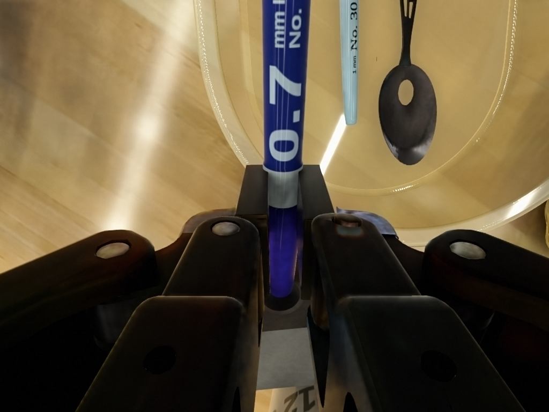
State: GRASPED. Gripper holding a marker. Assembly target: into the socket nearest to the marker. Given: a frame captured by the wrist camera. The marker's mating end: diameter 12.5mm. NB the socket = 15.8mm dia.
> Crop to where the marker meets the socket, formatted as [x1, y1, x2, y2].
[210, 180, 340, 310]
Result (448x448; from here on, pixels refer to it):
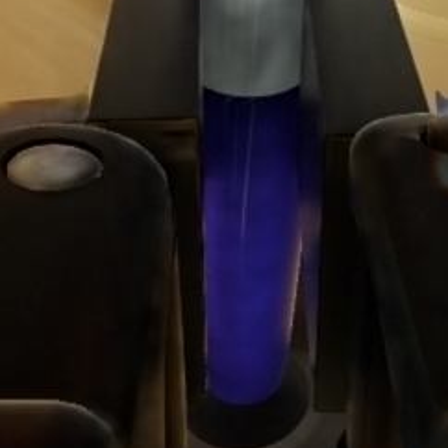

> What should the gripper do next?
Tilt the marker's tail end 4° left, pivoting on its leading end. Then guide it straight in.
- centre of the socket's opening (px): (242, 393)
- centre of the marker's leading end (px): (242, 371)
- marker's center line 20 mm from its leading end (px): (244, 246)
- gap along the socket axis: 3.2 mm
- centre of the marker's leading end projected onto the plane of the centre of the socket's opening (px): (243, 389)
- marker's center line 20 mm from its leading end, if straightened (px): (231, 245)
